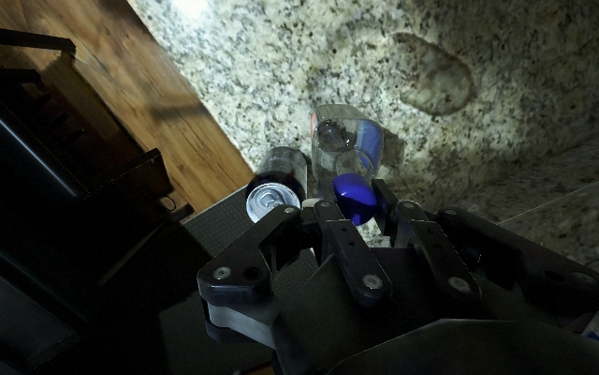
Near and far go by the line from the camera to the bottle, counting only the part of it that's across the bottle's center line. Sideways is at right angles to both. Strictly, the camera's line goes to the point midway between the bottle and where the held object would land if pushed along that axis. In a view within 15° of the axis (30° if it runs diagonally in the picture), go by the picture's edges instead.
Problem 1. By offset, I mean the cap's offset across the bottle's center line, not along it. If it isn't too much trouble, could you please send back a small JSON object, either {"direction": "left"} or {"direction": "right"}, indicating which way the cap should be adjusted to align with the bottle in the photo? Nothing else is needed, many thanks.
{"direction": "right"}
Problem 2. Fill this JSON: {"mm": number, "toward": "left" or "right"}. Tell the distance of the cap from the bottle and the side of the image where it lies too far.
{"mm": 10.1, "toward": "left"}
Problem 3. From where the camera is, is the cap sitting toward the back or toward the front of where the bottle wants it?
back
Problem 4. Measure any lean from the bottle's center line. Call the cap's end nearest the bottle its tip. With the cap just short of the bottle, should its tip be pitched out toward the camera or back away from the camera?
Back away from the camera
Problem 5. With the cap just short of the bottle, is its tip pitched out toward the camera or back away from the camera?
Out toward the camera
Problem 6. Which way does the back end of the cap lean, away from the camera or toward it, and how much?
Away from the camera, 5 degrees.
